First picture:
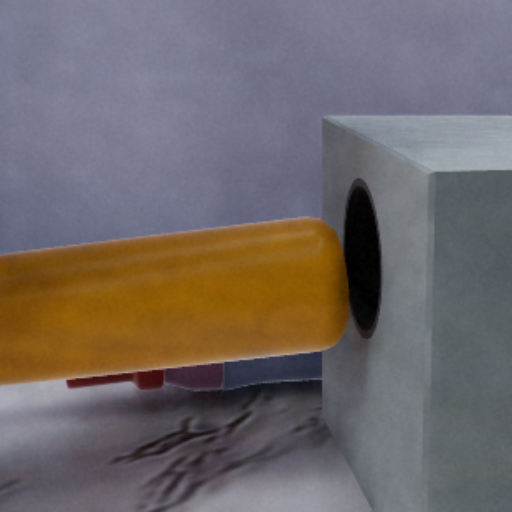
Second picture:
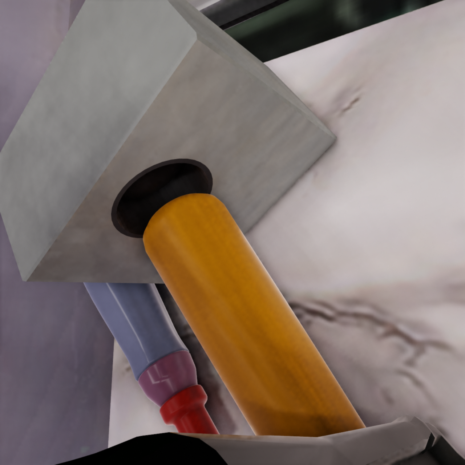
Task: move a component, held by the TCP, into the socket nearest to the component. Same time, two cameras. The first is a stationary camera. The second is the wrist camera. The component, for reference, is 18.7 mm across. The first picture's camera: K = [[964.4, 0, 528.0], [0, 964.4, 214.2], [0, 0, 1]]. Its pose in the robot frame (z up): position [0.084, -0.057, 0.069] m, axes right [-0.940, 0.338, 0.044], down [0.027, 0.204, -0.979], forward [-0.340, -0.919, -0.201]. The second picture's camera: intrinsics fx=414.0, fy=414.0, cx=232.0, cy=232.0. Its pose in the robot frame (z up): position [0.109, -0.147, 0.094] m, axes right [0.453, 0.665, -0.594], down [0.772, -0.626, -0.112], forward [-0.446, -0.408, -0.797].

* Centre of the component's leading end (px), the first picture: (340, 280)
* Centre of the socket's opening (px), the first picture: (361, 258)
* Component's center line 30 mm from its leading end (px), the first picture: (108, 307)
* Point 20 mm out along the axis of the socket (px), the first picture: (211, 267)
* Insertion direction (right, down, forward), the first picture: [0.92, -0.04, 0.40]
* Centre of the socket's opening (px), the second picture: (164, 201)
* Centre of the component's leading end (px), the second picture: (178, 216)
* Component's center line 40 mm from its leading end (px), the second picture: (285, 389)
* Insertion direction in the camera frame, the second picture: [-0.49, -0.73, 0.47]
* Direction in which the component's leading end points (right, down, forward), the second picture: [-0.51, -0.75, 0.41]
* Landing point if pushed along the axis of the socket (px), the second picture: (172, 207)
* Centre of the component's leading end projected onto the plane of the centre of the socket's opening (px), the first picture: (359, 279)
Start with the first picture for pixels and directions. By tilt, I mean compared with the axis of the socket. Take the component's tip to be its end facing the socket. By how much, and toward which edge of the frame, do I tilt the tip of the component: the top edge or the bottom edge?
3° toward the bottom edge
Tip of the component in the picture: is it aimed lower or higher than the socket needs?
higher
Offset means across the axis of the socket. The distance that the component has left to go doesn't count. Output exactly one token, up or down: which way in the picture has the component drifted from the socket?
down
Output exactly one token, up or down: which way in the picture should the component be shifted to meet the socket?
up
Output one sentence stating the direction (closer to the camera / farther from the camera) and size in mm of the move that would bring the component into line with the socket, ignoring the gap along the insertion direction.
Move it 1.9 mm closer to the camera.
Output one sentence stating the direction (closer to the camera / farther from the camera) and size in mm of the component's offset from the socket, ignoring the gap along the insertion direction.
The component is 1.9 mm farther from the camera.
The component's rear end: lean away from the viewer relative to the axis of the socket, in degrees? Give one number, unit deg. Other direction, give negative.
+2
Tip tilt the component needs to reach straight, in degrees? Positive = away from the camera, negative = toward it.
+2°
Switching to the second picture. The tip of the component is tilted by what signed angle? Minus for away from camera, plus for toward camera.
+4°
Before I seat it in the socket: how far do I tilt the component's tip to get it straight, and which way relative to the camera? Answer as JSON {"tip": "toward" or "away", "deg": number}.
{"tip": "away", "deg": 4}
